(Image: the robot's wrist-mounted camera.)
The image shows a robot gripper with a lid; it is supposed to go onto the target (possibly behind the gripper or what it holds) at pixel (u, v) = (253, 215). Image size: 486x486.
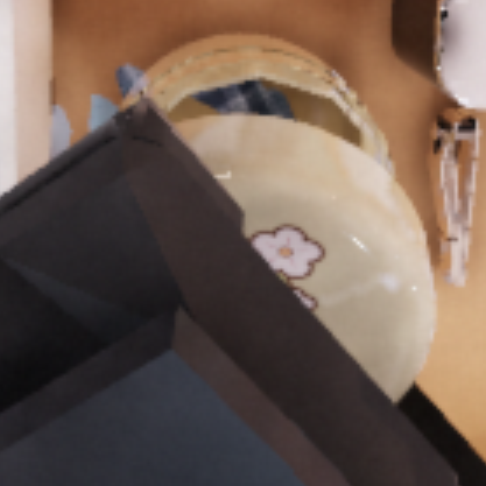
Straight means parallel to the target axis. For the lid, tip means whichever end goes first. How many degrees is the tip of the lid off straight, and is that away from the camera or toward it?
12°, toward the camera
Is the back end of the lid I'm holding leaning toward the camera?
No.
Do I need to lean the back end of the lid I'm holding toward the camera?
Yes.
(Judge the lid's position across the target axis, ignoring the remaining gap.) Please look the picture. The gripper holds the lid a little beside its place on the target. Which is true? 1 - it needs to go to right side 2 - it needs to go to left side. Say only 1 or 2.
1
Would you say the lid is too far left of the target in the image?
Yes
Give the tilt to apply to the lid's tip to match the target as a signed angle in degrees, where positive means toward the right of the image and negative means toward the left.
-14°
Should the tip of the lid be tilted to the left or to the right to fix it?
The tip should be tilted to the left.
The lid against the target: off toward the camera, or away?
away
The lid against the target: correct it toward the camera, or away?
toward the camera
